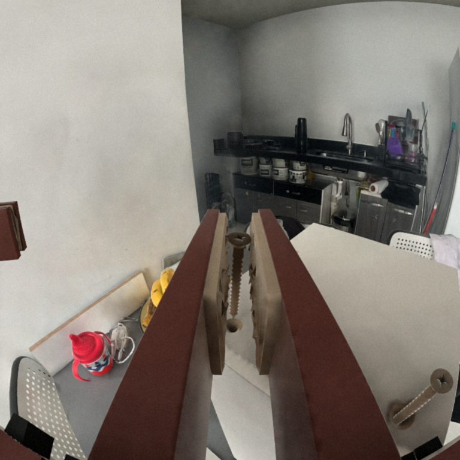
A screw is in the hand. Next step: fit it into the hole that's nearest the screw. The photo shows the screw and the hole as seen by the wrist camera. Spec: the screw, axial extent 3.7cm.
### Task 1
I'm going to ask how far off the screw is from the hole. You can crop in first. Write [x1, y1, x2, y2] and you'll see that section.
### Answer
[180, 260, 280, 360]
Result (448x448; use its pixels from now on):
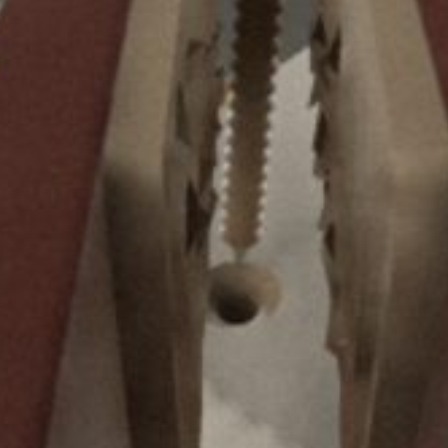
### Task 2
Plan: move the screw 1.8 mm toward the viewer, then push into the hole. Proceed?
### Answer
Not yet. Tilt the screw's tail end 6 degrees to the left and 2 degrees away from the viewer, pivoting on its leading end. Then make that move, and push it straight in.
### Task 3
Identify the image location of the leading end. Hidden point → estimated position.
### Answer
[237, 269]
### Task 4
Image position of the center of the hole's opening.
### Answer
[236, 293]
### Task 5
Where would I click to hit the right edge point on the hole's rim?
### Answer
[275, 290]
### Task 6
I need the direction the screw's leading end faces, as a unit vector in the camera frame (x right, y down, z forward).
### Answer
[-0.04, 0.88, 0.46]
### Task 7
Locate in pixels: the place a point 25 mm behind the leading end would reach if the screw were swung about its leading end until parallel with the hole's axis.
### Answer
[217, 35]
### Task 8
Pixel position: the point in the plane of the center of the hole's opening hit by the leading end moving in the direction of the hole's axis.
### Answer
[238, 278]
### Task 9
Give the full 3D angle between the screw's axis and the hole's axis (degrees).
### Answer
6 degrees
